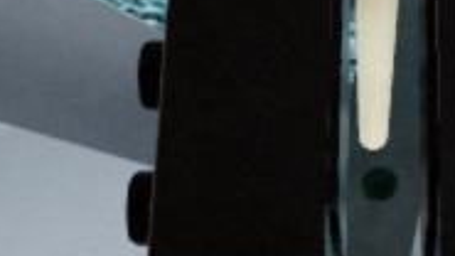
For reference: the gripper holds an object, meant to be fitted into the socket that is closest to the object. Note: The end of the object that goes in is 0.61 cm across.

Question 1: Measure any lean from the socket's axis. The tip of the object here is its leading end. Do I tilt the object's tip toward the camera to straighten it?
Yes.

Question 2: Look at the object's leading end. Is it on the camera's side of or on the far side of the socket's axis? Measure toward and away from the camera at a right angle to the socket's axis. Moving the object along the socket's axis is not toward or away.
Camera's side

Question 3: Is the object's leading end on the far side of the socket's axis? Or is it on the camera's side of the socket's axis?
Camera's side

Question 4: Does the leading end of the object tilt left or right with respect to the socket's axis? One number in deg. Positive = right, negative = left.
-2

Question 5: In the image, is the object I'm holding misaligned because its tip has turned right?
No
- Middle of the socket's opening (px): (379, 183)
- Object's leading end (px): (373, 136)
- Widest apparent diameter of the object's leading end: 28 px
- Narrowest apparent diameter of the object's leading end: 27 px
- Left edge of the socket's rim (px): (361, 185)
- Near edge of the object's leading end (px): (374, 150)
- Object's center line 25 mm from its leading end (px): (374, 106)
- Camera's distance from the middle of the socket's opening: 32.7 cm
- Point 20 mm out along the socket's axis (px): (375, 147)
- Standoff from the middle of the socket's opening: 29.7 mm
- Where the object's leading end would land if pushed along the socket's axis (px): (379, 192)
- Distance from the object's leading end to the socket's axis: 2.1 mm
